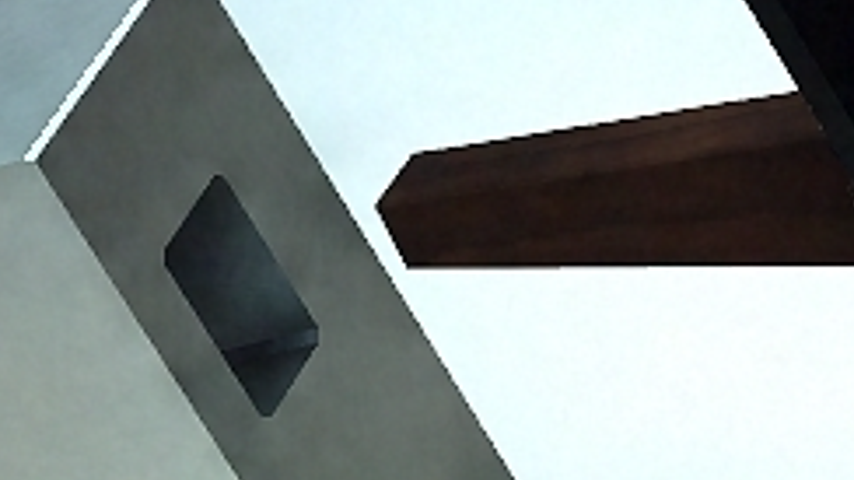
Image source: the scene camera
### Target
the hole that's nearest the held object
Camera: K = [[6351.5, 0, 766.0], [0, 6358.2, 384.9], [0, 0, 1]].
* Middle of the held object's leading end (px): [406, 211]
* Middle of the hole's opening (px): [242, 296]
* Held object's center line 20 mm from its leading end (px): [661, 191]
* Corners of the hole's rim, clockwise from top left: [219, 168], [323, 335], [266, 424], [159, 256]
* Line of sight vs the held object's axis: 53°
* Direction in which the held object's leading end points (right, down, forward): [-0.83, 0.05, 0.56]
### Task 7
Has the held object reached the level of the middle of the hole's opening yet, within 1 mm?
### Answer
No
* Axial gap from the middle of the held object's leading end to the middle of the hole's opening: 16.6 mm
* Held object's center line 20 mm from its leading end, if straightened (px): [660, 146]
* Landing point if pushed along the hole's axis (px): [205, 263]
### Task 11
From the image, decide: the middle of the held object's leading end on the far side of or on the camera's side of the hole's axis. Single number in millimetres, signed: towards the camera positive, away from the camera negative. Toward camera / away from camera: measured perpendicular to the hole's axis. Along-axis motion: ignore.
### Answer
3.1
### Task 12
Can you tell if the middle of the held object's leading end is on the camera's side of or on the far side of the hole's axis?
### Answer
Camera's side
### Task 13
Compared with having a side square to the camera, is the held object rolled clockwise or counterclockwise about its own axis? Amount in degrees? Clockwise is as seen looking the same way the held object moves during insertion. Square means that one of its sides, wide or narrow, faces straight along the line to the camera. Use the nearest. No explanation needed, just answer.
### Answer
35° counterclockwise
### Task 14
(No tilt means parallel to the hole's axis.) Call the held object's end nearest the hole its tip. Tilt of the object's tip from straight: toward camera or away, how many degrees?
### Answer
Away, 2°
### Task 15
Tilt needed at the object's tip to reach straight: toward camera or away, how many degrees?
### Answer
Toward, 2°
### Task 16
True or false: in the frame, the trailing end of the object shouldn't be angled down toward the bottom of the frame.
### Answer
True
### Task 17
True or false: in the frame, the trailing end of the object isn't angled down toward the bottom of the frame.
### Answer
False
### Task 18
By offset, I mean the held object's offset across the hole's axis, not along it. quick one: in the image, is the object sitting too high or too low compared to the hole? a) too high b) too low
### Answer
a
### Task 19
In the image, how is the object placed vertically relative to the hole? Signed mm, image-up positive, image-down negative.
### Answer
+2.7 mm
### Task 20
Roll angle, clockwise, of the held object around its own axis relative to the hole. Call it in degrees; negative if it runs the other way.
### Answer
-1
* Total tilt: 8°
